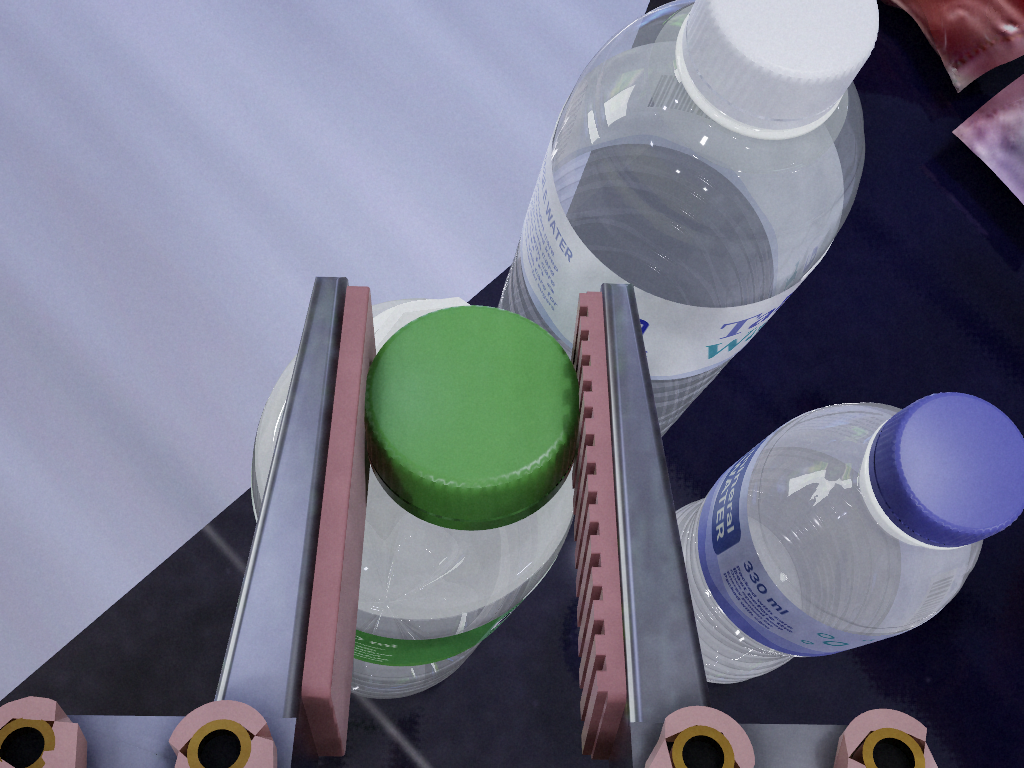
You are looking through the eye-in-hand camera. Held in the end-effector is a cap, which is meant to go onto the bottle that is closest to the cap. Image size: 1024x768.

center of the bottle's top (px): [441, 369]
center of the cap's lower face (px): [471, 434]
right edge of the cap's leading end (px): [575, 456]
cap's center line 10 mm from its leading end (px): [472, 396]
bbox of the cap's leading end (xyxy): [366, 347, 577, 530]
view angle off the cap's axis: 30°
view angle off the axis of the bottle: 20°
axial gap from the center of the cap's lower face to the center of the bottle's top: 0.87 cm
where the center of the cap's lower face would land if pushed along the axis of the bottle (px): [465, 451]
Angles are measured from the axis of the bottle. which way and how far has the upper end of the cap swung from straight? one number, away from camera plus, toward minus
+11°
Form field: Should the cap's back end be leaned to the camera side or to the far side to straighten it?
The back end should be leaned 11° to the camera side.
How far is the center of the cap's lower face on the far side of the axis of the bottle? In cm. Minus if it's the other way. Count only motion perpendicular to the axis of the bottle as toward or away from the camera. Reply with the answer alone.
-1.12
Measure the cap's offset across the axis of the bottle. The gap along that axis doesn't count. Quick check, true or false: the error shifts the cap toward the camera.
True
